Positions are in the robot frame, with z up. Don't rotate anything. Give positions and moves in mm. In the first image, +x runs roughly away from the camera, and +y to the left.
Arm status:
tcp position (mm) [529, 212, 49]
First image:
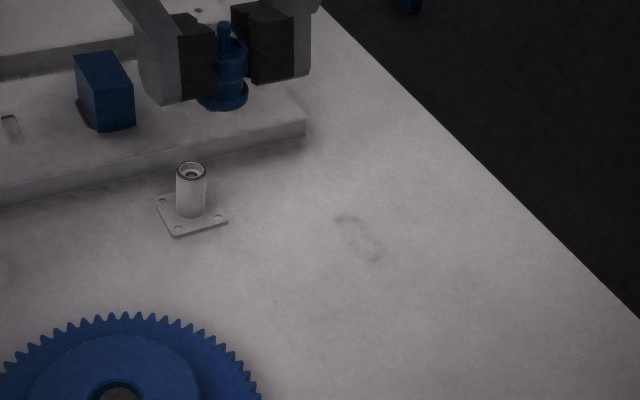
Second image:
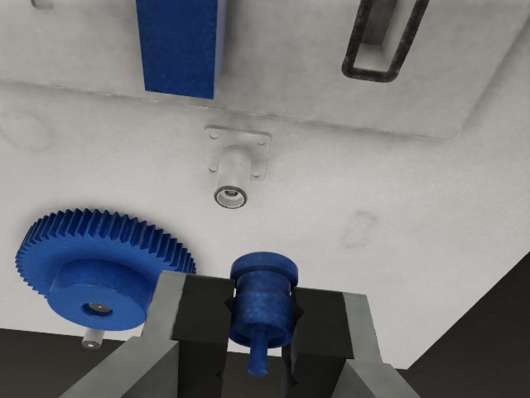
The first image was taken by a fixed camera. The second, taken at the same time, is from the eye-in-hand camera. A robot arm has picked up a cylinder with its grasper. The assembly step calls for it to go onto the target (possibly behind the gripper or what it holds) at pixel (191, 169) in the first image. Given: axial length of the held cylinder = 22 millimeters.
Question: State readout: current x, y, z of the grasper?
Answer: [529, 212, 49]
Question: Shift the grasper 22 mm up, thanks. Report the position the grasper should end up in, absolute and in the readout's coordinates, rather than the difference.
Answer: [529, 212, 71]
